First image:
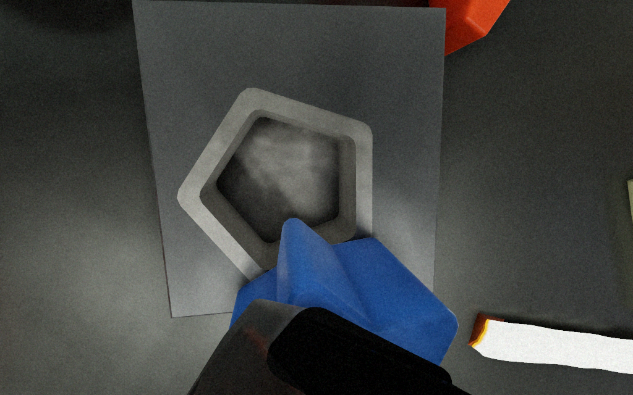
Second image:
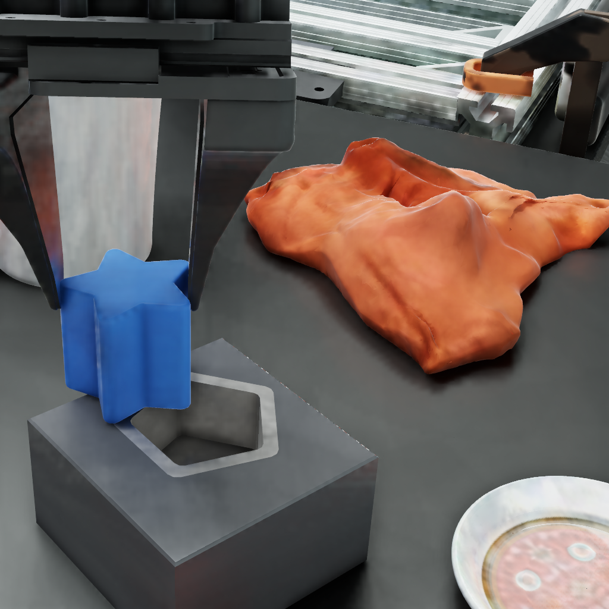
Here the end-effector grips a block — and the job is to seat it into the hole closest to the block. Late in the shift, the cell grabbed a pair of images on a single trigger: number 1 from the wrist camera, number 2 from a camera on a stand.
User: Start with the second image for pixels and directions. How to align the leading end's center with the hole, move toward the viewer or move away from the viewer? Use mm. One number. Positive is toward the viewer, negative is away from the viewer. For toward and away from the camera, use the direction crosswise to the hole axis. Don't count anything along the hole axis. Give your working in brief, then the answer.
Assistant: Leading end at [134, 384], hole at [202, 420]
Gap along the axis ≈ 0.6 mm
Pushed straight in, it lands at [134, 385]
Its miss has a component of 36.0 px away from the viewer
Scale that way ≈ 1.89 px/mm
Offset = 36.0 / 1.89 = 19.0 mm
So: 19.0

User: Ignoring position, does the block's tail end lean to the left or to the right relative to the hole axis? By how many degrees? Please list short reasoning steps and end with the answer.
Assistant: Leading end at [134, 384]
30 mm back along its center line: [131, 308]
If it were straight, that would be at [132, 308]
The difference has a component of 0.5 px to the left
At about 3.18 px/mm, that's 0.5 / 3.18 = 0.2 mm
Its tail end leans asin(0.2 / 30) = 0° that way
So: 0°

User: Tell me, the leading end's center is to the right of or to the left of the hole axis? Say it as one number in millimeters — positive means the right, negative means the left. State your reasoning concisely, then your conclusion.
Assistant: Leading end at [134, 384], hole at [202, 420]
Gap along the axis ≈ 0.6 mm
Pushed straight in, it lands at [134, 385]
Its miss has a component of 67.7 px to the left
Scale that way ≈ 3.09 px/mm
Offset = 67.7 / 3.09 = 21.9 mm
So: -21.9

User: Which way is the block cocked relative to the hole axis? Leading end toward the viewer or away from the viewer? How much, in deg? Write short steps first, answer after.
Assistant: If it were straight, the block would be seen about 53° from end-on
It's seen about 54° from end-on
Its tail end leans 54 - 53 = 1° away from the viewer, so its leading end points toward the viewer
So: toward, 1°

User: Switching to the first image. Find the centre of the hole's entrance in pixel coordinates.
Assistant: [287, 192]

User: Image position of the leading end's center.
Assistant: [316, 288]

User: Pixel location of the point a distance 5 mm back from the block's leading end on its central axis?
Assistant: [319, 296]

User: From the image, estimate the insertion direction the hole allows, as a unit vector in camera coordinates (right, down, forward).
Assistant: [-0.13, -0.17, 0.98]

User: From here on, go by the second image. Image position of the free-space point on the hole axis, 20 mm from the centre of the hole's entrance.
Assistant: [202, 370]

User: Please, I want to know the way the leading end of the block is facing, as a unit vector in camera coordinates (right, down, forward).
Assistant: [-0.05, 0.84, 0.54]

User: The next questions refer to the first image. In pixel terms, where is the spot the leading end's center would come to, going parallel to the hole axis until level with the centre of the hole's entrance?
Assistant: [316, 287]

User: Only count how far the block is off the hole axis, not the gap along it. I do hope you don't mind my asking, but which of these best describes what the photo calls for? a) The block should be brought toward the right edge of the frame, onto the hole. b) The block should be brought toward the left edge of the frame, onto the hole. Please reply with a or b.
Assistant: b

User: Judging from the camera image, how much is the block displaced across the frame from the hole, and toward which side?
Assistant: 0.6 mm toward the right
